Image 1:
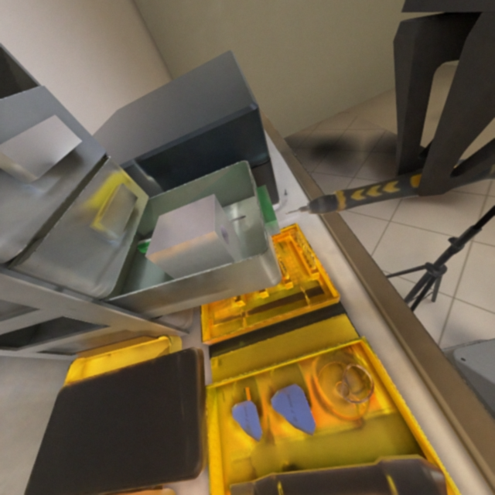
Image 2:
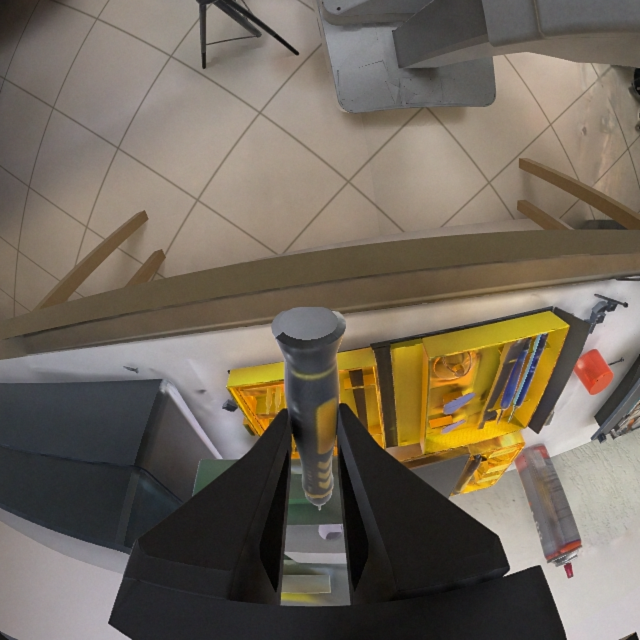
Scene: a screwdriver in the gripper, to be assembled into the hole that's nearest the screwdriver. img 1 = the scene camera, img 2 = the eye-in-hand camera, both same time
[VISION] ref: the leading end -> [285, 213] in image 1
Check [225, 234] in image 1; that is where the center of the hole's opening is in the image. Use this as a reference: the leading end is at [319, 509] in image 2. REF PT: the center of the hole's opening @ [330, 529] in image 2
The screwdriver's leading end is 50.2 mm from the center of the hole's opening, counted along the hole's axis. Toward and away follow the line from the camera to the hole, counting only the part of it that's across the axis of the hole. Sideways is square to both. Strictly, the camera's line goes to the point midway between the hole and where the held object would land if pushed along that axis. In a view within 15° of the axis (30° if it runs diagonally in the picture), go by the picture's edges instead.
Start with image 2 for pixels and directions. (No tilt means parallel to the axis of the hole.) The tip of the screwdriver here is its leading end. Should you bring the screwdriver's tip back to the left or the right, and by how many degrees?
The right, 8°
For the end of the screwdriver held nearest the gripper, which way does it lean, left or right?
right
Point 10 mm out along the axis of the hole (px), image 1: [236, 230]
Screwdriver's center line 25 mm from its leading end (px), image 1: [319, 205]
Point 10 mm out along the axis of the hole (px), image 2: [328, 526]
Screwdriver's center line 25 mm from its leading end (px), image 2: [318, 492]
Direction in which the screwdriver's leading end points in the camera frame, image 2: [0.02, 0.82, 0.58]
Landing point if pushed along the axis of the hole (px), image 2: [329, 528]
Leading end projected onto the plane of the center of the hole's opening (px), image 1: [225, 235]
